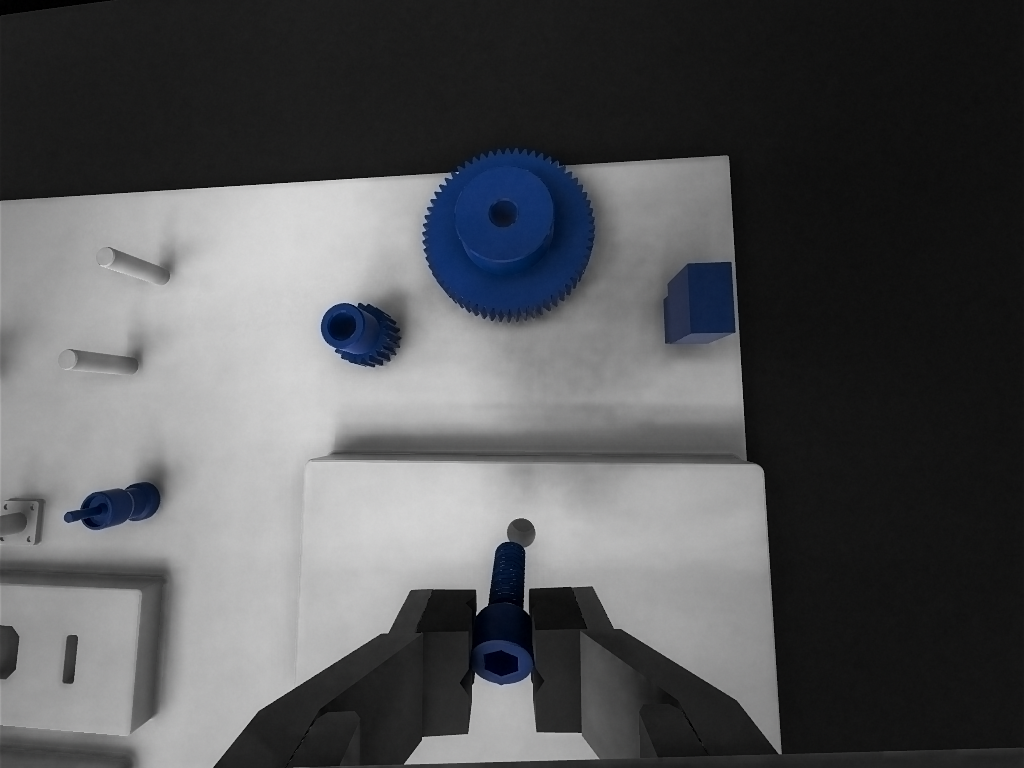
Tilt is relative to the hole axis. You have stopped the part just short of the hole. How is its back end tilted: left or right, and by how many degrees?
Right, 5°

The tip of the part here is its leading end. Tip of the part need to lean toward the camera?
No

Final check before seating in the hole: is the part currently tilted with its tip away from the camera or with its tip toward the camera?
It is tilted with its tip 23° toward the camera.

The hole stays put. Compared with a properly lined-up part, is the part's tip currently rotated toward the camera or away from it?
The tip is rotated 23° toward the camera.

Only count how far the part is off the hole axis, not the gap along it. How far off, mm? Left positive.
2 mm

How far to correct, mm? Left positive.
-2 mm
